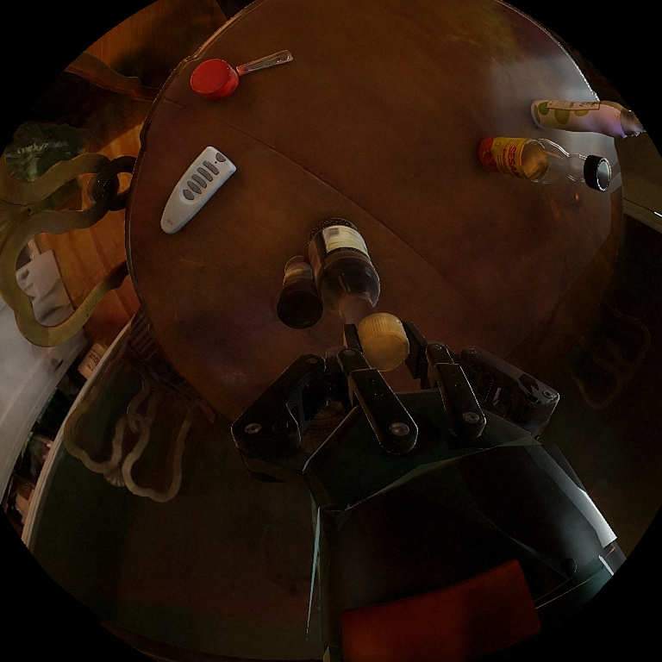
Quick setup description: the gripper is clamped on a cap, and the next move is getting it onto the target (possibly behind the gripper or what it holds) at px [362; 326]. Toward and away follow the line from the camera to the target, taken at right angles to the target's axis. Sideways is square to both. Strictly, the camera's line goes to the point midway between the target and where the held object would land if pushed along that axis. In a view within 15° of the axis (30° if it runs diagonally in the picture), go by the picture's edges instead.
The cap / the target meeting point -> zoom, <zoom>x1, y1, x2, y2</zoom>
<zoom>330, 270, 430, 370</zoom>
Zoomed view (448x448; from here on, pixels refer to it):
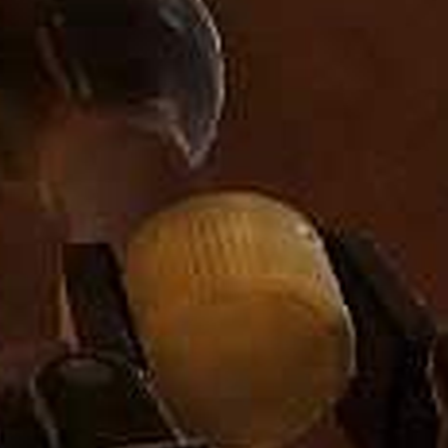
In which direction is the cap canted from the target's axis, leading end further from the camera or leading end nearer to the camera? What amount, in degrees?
Further, 3 degrees
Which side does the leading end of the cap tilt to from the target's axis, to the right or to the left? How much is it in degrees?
Right, 4 degrees
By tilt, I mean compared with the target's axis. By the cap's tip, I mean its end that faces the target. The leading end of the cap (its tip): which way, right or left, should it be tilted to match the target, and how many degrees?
Left, 4°
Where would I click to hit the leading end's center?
(218, 290)
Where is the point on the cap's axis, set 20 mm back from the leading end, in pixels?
(241, 380)
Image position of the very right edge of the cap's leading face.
(328, 255)
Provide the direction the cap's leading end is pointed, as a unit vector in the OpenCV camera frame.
[-0.01, -0.58, 0.81]
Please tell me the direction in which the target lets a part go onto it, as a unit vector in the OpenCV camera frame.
[-0.09, -0.60, 0.80]
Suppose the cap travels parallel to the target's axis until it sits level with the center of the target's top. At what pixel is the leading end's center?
(197, 238)
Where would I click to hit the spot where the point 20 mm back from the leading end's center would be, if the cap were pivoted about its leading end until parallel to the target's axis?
(253, 382)
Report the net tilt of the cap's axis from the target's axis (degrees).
5 degrees
